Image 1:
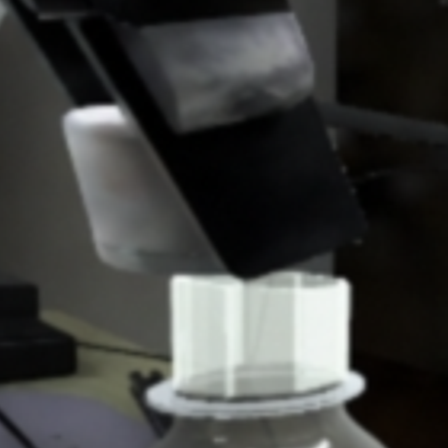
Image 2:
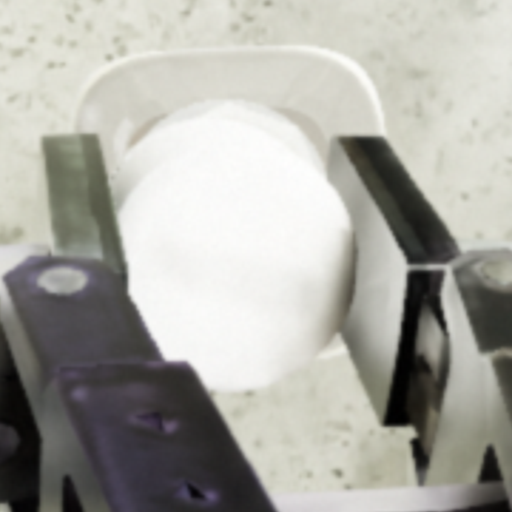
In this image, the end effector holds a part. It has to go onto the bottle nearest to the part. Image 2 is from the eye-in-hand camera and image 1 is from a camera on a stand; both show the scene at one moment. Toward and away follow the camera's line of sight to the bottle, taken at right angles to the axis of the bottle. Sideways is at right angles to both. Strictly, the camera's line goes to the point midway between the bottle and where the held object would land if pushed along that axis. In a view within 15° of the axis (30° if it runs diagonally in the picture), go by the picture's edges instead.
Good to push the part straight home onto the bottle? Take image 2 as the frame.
Not yet. Tilt the part's tail end 8 deg left and 10 deg toward the top of the picture, pivoting on its lower end. Shift the part 3.3 mm right and 4.8 mm toward the top of the picture. Then push it straight on.
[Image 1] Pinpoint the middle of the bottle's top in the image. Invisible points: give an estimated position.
(267, 279)
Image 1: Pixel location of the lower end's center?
(226, 248)
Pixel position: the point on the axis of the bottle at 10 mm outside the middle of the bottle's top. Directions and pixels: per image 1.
(267, 224)
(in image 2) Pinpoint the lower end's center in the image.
(208, 233)
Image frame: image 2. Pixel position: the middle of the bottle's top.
(233, 198)
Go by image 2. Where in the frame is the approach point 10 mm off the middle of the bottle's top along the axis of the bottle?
(234, 196)
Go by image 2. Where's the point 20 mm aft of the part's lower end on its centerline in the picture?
(232, 263)
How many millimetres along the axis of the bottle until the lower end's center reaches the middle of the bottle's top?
5.0 mm
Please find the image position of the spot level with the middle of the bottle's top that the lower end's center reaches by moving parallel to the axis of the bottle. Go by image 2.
(209, 233)
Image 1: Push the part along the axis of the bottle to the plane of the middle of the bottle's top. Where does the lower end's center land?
(226, 276)
